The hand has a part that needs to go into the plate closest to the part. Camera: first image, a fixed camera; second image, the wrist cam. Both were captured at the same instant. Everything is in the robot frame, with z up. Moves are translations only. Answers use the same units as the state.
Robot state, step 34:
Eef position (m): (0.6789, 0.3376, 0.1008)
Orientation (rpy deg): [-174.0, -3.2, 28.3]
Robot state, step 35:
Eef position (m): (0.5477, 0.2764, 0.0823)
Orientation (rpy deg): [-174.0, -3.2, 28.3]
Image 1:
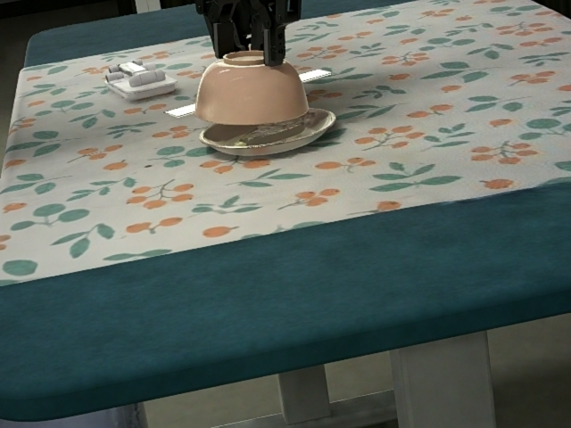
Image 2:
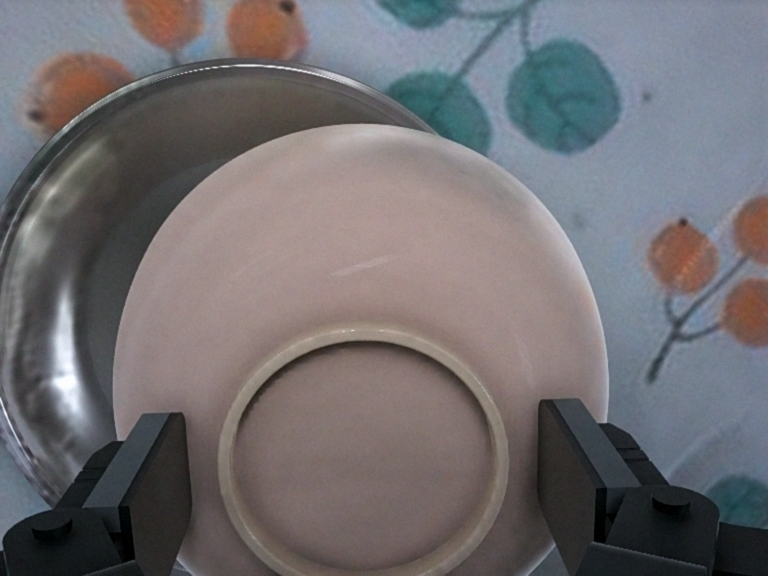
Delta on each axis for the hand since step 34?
(-0.1312, -0.0612, -0.0185)
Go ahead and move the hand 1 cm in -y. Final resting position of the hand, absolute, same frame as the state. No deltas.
(0.5477, 0.2664, 0.0823)
